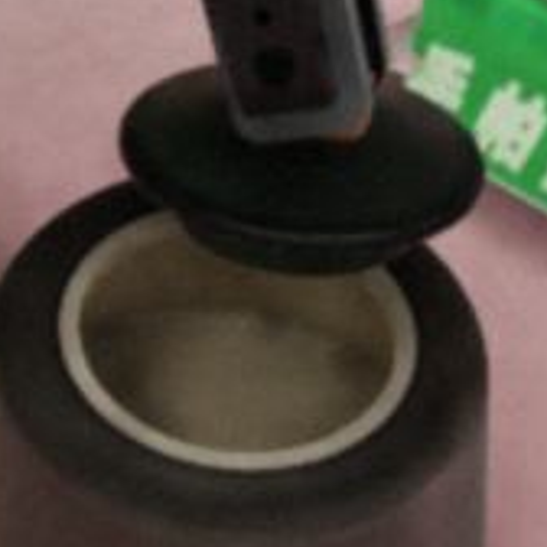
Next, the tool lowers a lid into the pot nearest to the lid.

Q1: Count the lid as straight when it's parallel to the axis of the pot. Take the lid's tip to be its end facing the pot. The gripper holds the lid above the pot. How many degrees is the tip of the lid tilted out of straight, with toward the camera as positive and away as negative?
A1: +12.8°
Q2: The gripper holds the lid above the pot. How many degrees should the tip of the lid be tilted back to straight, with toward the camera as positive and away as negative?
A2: -12.8°
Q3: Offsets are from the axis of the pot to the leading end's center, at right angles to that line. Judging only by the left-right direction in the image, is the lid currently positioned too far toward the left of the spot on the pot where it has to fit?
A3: No
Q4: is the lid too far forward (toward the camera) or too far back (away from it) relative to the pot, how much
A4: too far back, 15 mm
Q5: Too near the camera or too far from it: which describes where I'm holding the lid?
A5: Too far from it.
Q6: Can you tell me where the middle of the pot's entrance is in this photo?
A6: (237, 325)
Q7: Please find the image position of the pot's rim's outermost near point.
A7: (220, 451)
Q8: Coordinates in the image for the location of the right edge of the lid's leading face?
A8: (416, 224)
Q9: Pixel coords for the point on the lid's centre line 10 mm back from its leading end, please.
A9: (299, 157)
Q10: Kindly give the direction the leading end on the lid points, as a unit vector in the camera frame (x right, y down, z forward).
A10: [-0.06, 0.84, 0.54]
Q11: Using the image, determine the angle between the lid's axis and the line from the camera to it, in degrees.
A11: 59.2
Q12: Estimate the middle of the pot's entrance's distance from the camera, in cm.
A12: 28.4 cm
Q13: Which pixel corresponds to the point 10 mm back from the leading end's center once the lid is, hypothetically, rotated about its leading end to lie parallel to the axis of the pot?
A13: (297, 165)
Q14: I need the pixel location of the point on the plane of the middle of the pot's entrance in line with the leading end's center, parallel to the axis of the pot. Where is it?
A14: (284, 265)
